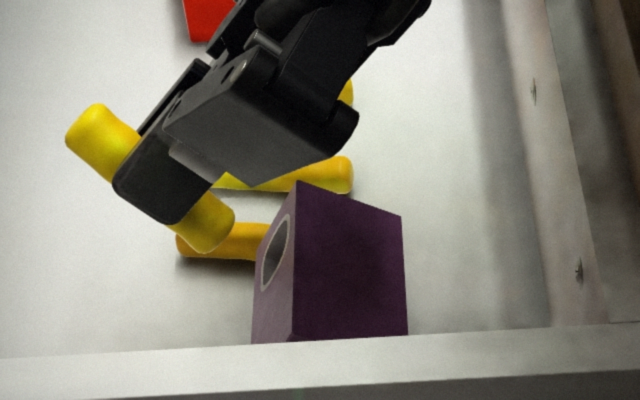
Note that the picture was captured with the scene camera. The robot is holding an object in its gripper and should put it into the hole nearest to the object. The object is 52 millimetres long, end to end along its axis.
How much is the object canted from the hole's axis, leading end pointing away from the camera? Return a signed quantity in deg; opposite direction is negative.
+2.6

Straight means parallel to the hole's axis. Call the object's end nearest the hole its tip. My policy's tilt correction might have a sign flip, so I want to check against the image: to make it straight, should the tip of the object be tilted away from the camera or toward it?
The tip should be tilted toward the camera.

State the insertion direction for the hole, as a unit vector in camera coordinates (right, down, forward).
[0.91, 0.32, 0.26]

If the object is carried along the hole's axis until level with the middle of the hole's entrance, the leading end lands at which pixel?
(270, 253)

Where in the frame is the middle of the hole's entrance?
(274, 252)

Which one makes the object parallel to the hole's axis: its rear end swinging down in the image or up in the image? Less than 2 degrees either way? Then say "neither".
down

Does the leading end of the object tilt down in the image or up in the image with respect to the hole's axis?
down

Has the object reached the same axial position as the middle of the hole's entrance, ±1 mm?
no

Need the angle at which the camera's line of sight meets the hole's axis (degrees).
75.9 degrees

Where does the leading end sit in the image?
(222, 237)

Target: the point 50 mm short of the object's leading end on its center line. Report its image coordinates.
(84, 124)

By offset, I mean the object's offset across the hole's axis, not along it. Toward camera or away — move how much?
3.9 mm toward the camera.

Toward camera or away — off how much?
3.9 mm away from the camera.

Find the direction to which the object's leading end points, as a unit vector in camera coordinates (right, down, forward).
[0.74, 0.62, 0.27]
